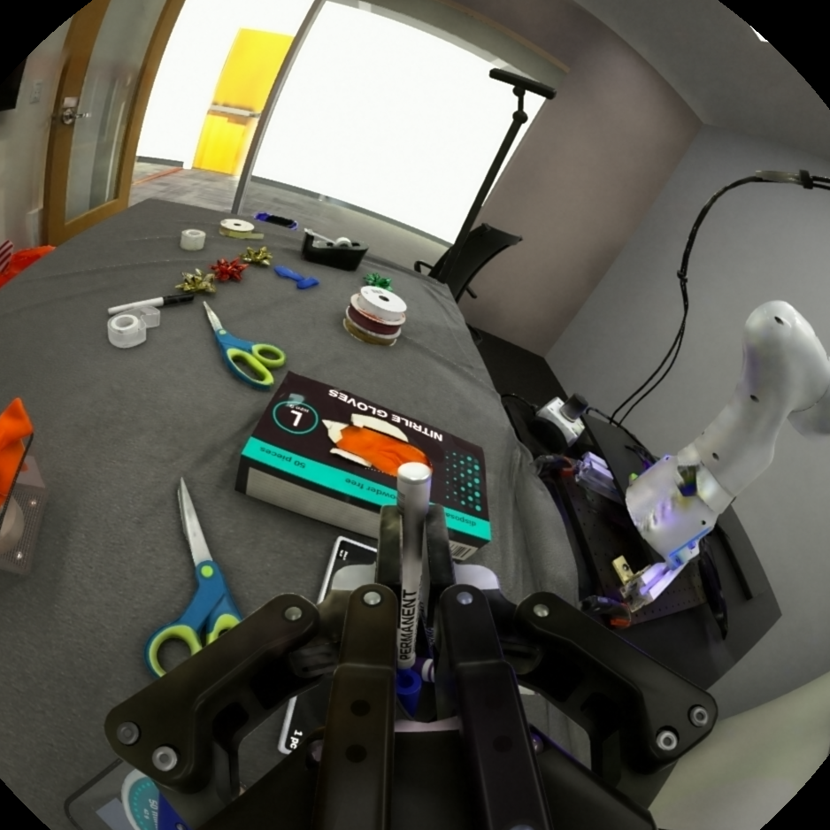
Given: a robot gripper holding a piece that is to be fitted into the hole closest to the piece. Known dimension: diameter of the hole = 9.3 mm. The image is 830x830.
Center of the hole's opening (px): x=405, y=681
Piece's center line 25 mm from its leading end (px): x=403, y=657
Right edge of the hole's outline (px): x=413, y=681
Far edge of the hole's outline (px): x=405, y=674
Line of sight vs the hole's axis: 30.5°
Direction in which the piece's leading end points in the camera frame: [-0.03, 0.89, 0.45]
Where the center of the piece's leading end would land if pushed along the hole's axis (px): x=401, y=683
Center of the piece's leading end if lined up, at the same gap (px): x=405, y=674
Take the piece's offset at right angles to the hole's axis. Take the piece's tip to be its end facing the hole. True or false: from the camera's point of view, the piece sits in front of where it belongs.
True
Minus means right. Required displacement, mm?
-1.9 mm
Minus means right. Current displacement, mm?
1.9 mm
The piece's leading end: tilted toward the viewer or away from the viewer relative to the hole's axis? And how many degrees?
5.8° away
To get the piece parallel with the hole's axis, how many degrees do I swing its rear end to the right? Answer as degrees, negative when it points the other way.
0.4
